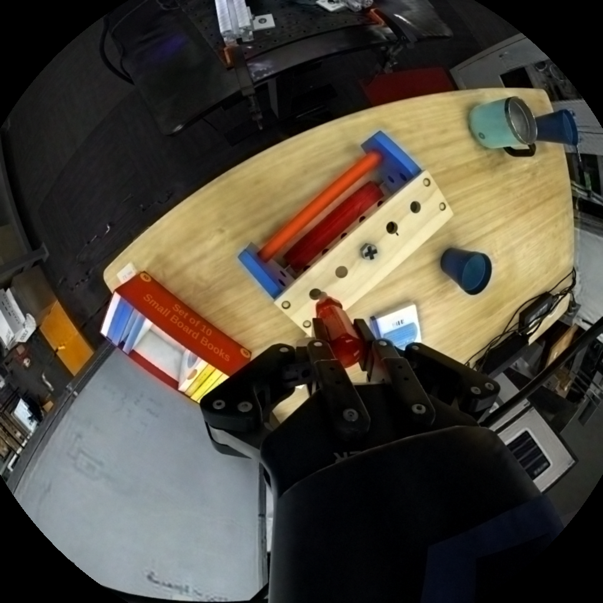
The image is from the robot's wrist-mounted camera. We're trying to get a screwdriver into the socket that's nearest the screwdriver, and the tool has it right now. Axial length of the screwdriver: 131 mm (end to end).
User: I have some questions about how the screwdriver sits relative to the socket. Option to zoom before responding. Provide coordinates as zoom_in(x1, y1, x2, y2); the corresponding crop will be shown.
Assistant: zoom_in(270, 240, 370, 340)
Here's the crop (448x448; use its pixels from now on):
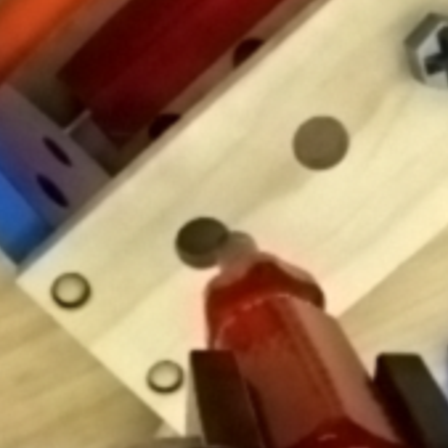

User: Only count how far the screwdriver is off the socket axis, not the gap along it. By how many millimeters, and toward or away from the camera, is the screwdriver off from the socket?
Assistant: 6.4 mm toward the camera.

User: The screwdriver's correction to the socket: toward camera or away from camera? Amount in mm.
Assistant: Away from camera, 6.4 mm.

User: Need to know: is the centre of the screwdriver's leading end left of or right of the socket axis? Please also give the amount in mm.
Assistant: right, 6.9 mm

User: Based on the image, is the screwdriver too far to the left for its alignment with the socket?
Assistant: No

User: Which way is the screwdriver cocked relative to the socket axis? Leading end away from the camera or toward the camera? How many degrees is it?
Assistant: away, 6°
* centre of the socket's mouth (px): [203, 243]
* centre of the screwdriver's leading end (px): [230, 237]
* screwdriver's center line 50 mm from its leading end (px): [258, 306]
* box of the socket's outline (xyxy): [176, 217, 231, 269]
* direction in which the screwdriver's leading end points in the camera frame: [-0.04, -0.31, 0.95]
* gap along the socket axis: 16.3 mm
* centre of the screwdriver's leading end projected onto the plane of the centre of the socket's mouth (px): [221, 214]
